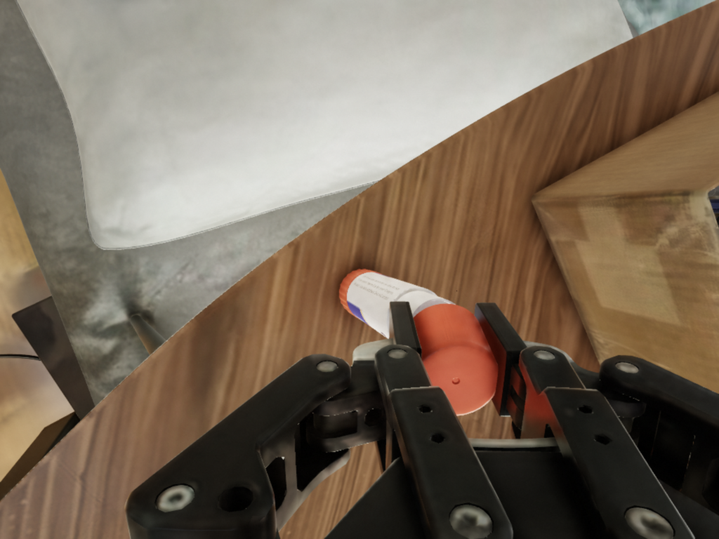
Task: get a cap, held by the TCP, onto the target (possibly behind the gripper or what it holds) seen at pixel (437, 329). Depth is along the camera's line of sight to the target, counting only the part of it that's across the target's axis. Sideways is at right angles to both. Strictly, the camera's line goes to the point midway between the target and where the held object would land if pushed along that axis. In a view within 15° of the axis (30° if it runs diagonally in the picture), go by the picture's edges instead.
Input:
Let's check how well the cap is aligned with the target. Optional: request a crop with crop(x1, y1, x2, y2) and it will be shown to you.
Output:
crop(370, 250, 560, 440)
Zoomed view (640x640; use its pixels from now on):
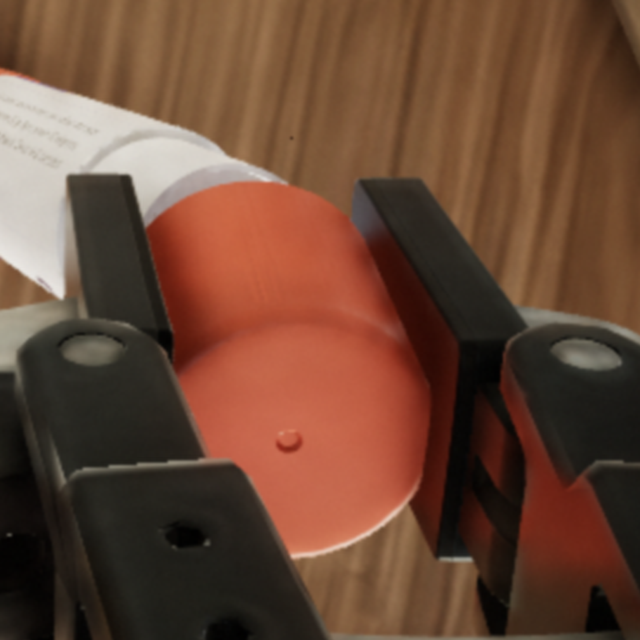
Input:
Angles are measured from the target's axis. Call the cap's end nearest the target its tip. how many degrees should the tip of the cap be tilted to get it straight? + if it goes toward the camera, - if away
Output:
+8°
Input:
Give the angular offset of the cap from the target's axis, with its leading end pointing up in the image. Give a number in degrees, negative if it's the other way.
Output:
22
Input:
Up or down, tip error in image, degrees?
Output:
Up 22°
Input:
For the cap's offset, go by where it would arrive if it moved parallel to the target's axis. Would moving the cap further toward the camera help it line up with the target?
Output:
No
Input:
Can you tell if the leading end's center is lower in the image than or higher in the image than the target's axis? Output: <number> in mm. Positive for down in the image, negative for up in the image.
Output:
1.6
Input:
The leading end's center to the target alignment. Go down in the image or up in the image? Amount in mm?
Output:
1.6 mm up
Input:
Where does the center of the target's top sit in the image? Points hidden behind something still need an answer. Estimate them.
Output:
(225, 268)
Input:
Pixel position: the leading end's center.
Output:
(246, 295)
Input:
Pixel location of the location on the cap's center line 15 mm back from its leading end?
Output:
(269, 375)
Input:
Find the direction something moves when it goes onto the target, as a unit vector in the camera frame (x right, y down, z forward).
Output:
[-0.28, -0.09, 0.95]
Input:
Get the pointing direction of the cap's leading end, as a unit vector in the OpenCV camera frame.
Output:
[0.02, -0.37, 0.93]
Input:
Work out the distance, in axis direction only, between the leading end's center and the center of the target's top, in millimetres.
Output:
8.2
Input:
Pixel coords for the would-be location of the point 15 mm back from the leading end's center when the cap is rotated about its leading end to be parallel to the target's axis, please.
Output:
(317, 332)
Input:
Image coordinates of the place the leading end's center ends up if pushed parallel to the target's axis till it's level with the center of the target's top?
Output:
(212, 278)
